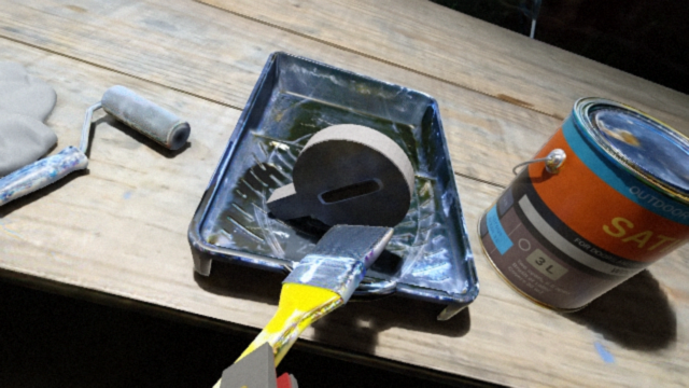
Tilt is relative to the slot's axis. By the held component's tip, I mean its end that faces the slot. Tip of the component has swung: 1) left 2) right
2
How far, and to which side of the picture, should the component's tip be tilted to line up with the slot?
13° to the left
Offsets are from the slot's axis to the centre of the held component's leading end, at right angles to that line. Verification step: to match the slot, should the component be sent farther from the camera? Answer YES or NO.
NO
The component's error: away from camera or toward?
Away from the camera.
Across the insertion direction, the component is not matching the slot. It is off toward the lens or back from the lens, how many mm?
Back from the lens, 1.7 mm.
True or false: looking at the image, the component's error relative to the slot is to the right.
True
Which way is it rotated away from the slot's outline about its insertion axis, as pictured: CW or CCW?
CW
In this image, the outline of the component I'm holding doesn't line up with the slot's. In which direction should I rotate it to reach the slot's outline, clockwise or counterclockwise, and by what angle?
Counterclockwise, 9°.
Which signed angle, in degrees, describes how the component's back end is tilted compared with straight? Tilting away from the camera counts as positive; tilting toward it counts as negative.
-3°
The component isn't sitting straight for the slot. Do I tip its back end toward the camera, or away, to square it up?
Away
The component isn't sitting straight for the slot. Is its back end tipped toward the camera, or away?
Toward
